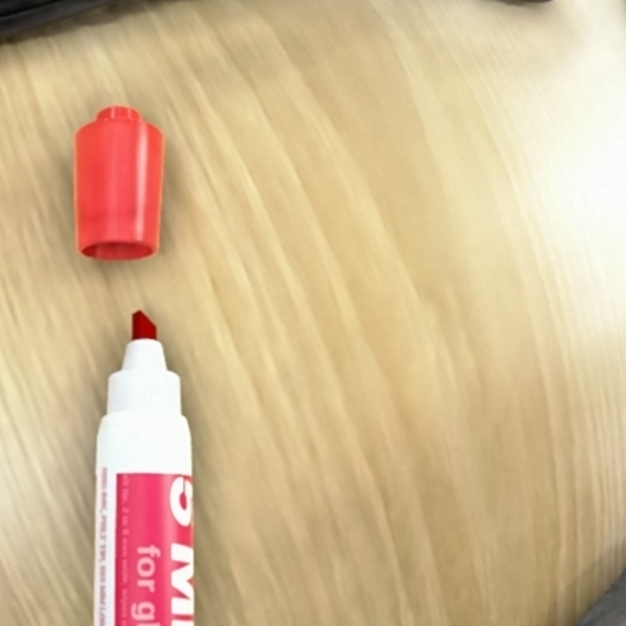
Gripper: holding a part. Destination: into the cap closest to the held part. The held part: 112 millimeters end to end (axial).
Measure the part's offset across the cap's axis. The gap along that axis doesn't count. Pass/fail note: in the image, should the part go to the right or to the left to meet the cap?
To the left
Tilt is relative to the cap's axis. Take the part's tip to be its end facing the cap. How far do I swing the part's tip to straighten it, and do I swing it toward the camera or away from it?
16°, toward the camera
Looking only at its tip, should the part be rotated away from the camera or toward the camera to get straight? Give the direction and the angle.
Toward the camera, 16°
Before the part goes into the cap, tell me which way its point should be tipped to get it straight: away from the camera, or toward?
Toward
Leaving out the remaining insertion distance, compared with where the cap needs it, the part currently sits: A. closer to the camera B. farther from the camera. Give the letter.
B
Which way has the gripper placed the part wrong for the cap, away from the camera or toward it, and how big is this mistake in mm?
Away from the camera, 4 mm.
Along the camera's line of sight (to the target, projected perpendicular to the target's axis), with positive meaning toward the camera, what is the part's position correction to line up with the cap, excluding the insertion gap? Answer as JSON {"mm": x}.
{"mm": 4}
